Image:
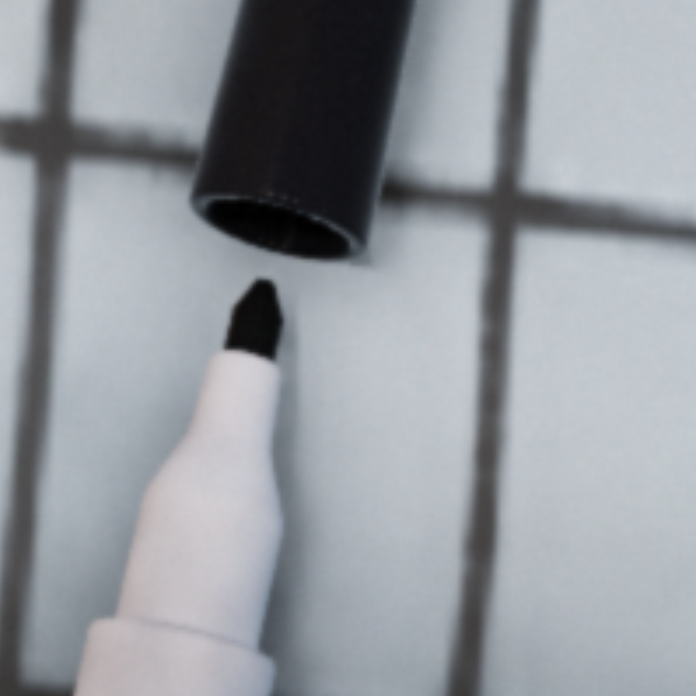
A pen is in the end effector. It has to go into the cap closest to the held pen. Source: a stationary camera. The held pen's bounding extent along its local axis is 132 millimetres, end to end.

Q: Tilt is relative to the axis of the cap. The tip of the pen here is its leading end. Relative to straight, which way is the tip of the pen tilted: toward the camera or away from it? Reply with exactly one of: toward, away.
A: away
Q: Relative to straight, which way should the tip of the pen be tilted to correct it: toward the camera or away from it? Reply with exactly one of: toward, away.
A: toward
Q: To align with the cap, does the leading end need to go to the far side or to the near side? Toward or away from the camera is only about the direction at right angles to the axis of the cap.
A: near side
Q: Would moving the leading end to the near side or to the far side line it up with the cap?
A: near side
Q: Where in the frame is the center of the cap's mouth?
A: [277, 229]
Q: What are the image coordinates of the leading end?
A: [265, 282]
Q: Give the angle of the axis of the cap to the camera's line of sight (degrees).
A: 74°
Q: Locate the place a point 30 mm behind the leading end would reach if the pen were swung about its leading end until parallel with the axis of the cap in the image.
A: [186, 630]
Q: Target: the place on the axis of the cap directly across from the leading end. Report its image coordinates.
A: [267, 273]
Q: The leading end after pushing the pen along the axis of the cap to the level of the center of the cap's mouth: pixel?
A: [275, 238]
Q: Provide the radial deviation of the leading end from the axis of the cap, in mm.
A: 3 mm
